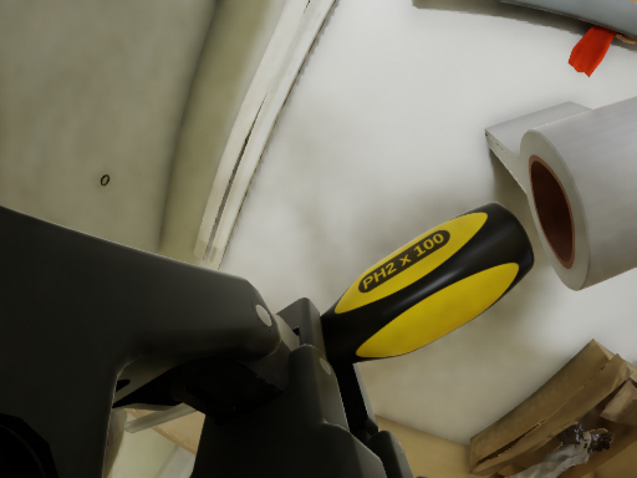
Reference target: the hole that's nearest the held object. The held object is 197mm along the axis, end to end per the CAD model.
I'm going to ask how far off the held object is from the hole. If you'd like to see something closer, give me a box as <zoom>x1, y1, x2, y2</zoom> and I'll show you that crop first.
<zoom>257, 50, 637, 430</zoom>
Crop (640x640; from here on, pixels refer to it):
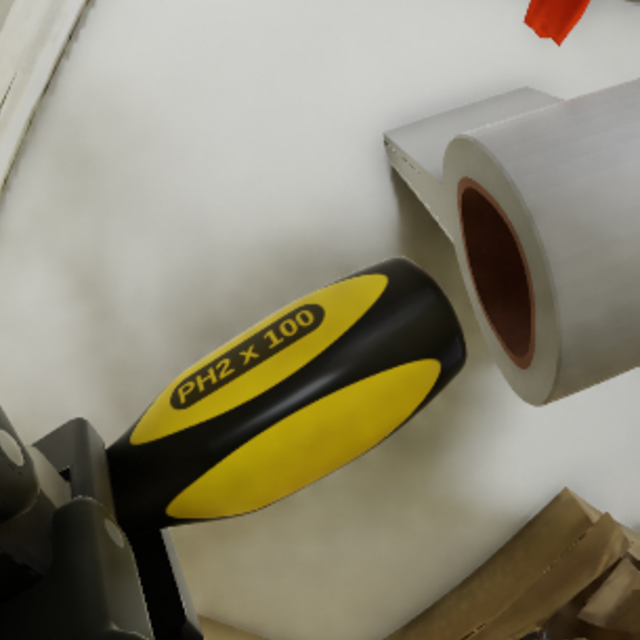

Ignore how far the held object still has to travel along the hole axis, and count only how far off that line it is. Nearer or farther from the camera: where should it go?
farther

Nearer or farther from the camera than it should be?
nearer

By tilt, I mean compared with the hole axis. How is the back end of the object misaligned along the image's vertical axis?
Tilted down

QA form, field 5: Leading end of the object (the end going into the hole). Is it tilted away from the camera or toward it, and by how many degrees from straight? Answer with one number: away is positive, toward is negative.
5°

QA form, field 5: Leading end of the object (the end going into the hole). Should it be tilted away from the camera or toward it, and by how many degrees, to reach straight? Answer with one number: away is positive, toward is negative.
-5°

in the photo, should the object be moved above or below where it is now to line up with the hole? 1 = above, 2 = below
1

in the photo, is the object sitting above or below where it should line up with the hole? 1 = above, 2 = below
2
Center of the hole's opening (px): (494, 272)
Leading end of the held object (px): (440, 303)
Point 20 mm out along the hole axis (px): (401, 304)
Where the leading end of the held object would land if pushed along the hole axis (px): (508, 280)
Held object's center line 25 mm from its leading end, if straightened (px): (310, 346)
